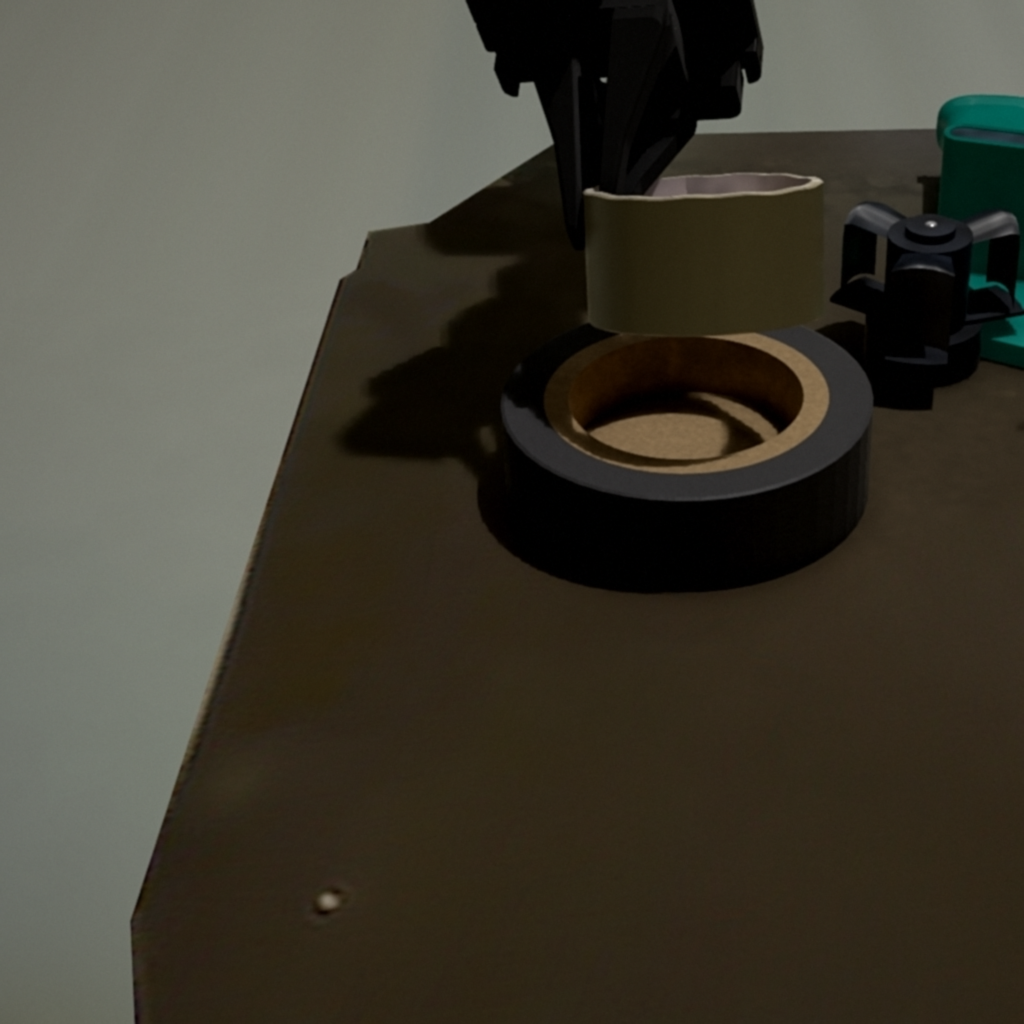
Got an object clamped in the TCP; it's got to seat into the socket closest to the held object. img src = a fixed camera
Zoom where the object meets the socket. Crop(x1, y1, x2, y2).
crop(480, 70, 940, 530)
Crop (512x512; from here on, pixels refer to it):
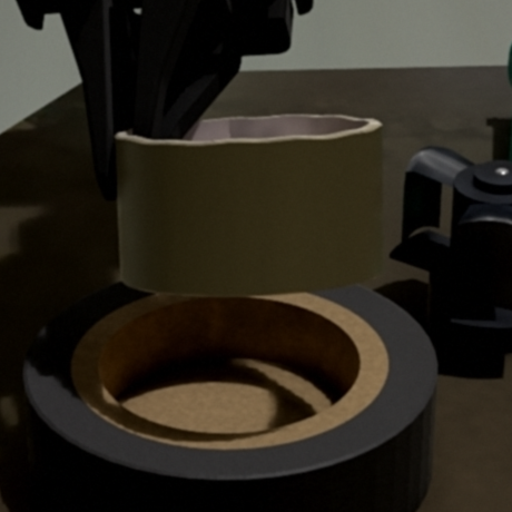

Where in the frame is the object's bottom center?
[251, 275]

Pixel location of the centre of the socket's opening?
[228, 361]

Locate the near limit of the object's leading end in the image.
[251, 296]

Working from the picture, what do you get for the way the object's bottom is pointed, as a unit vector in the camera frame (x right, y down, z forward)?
[0.05, 0.97, 0.25]

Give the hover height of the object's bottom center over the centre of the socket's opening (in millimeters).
38.1 mm

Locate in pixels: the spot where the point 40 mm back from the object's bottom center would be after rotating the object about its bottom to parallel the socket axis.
[251, 162]

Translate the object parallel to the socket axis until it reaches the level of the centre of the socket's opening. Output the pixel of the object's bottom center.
[251, 375]

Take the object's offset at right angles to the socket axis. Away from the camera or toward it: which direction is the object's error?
Toward the camera.

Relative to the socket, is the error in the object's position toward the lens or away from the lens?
Toward the lens

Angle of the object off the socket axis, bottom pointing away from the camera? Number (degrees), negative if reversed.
-20.1

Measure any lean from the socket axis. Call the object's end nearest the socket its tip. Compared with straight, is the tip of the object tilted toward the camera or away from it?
The tip is tilted 20.1° toward the camera.

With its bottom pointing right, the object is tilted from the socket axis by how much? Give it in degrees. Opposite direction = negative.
1.2

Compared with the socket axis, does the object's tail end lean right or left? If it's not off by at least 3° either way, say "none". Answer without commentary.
none

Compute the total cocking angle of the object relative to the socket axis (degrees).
20.1°
